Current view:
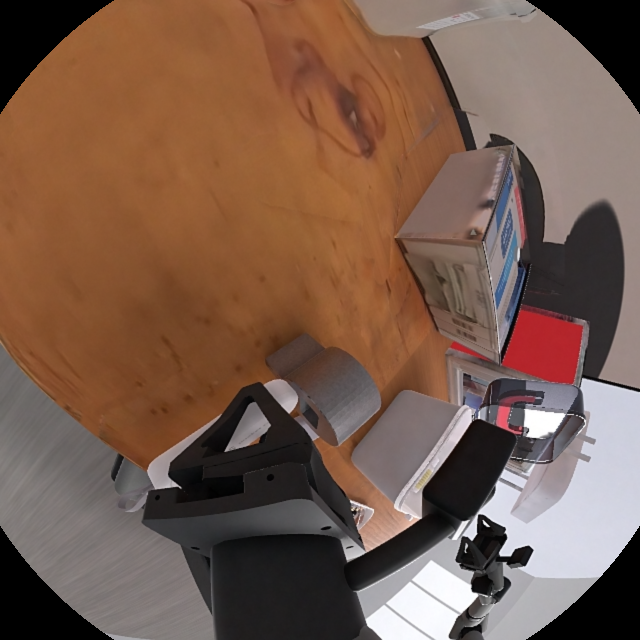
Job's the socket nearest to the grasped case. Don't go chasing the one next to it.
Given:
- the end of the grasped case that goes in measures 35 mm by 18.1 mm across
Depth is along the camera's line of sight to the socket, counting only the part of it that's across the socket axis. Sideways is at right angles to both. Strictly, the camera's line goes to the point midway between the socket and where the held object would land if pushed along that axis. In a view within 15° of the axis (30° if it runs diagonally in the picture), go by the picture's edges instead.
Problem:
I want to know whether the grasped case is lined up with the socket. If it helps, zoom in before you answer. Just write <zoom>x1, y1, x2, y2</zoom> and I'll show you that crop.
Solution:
<zoom>180, 260, 360, 440</zoom>
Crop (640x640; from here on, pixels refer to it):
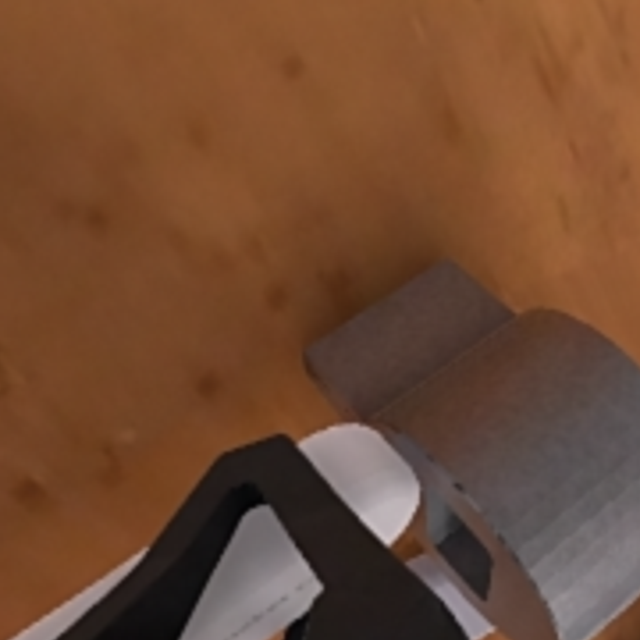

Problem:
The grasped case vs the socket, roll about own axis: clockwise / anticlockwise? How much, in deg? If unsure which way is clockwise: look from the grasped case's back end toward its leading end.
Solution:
anticlockwise, 0.7°

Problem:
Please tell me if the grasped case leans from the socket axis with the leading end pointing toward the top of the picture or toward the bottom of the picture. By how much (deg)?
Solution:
up, 1.4°

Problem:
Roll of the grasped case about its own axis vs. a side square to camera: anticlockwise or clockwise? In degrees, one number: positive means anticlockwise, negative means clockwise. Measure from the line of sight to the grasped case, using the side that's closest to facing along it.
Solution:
20.8

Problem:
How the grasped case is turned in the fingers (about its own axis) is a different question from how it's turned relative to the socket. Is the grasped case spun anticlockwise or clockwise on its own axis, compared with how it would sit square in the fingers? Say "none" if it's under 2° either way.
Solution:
clockwise

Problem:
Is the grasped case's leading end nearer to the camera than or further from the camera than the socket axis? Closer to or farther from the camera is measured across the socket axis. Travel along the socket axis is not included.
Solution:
nearer

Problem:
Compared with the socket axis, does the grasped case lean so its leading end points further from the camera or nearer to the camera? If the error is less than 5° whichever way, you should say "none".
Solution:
none

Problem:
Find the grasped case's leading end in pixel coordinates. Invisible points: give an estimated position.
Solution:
[399, 460]

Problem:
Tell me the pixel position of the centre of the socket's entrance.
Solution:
[457, 547]

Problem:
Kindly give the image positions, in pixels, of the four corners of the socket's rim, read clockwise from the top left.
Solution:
[424, 477], [494, 556], [486, 606], [427, 539]

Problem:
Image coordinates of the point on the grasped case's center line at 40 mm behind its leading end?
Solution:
[235, 580]

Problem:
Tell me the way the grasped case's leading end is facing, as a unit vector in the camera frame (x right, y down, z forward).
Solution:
[0.74, -0.49, 0.46]

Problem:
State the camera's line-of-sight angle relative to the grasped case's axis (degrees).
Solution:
76.4°

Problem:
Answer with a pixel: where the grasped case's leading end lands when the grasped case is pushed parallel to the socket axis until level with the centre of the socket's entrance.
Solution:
[404, 456]

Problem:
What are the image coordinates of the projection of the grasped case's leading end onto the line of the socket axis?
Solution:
[452, 550]
